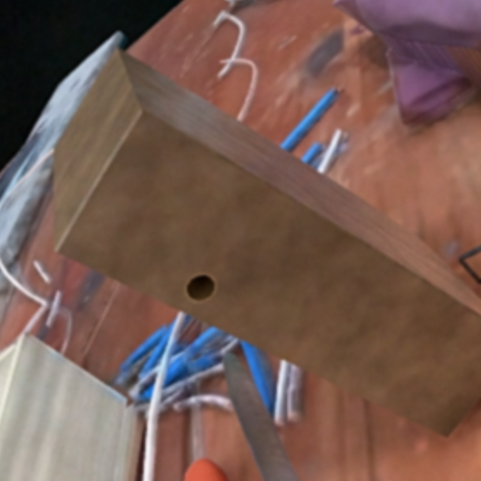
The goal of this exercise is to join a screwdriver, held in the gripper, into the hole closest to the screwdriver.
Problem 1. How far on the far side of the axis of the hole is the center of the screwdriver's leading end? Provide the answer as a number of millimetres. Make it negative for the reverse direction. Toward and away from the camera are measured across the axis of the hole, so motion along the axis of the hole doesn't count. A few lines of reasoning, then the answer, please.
Leading end at [229, 359], hole at [200, 287]
Gap along the axis ≈ 22.4 mm
Pushed straight in, it lands at [203, 295]
Its miss has a component of 8.2 px farther from the camera
Scale that way ≈ 4.82 px/mm
Offset = 8.2 / 4.82 = 1.7 mm
Answer: +1.7

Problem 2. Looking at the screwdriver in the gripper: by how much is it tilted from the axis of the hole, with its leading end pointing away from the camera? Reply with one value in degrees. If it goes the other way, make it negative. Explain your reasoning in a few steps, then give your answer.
If it were straight, the screwdriver would be seen about 34° from end-on
It's seen about 33° from end-on
Its rear end leans 34 - 33 = 1° closer to the camera, so its leading end points farther from the camera
Answer: +1

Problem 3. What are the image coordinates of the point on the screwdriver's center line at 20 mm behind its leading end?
[261, 431]

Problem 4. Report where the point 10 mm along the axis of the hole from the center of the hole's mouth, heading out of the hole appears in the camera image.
[211, 313]

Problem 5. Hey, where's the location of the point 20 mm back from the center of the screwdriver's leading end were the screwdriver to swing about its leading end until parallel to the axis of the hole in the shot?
[260, 433]

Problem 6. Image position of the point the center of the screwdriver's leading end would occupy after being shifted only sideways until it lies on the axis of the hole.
[225, 350]
